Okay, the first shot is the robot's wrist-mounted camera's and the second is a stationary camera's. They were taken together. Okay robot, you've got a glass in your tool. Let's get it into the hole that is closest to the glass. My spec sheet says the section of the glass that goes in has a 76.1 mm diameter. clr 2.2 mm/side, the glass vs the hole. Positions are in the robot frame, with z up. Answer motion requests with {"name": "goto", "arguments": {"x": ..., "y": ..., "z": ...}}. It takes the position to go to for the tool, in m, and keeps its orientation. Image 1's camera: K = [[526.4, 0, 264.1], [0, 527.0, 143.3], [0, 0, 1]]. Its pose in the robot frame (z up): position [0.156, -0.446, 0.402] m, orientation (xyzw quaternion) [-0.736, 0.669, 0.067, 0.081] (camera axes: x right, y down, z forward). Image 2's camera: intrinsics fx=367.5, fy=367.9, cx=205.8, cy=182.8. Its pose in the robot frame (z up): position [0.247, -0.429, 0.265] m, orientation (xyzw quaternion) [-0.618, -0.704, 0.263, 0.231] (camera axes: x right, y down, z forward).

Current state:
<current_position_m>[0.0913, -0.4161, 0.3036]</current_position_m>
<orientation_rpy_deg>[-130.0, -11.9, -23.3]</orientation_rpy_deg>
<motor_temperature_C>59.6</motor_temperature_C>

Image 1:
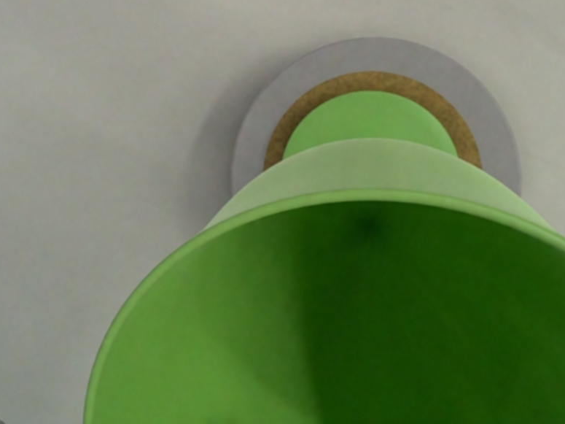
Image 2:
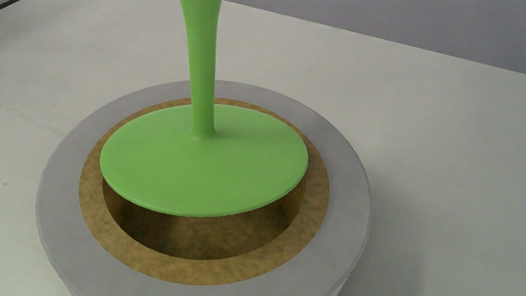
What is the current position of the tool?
[0.0913, -0.4161, 0.3036]
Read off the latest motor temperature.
59.6 C
